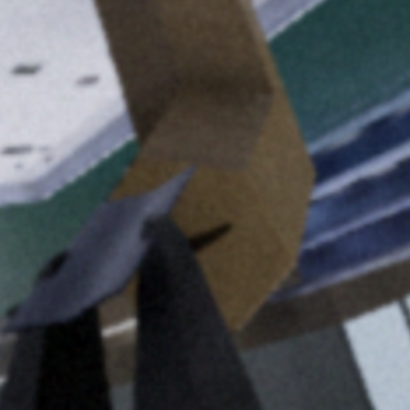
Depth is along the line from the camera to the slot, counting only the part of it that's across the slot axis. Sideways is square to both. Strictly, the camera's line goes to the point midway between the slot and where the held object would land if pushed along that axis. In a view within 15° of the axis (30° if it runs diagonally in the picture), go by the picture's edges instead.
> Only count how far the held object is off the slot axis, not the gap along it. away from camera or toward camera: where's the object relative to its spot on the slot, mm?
toward camera, 12 mm
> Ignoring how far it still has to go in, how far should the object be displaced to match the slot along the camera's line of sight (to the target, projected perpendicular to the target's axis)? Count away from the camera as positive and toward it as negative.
+12 mm
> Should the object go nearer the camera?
No
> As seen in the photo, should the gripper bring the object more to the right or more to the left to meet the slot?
It should bring it more to the right.
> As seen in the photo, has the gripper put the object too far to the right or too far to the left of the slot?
It has put it too far to the left.
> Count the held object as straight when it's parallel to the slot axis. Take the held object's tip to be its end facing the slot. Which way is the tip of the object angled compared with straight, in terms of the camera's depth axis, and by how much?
Away from the camera, 5.9°
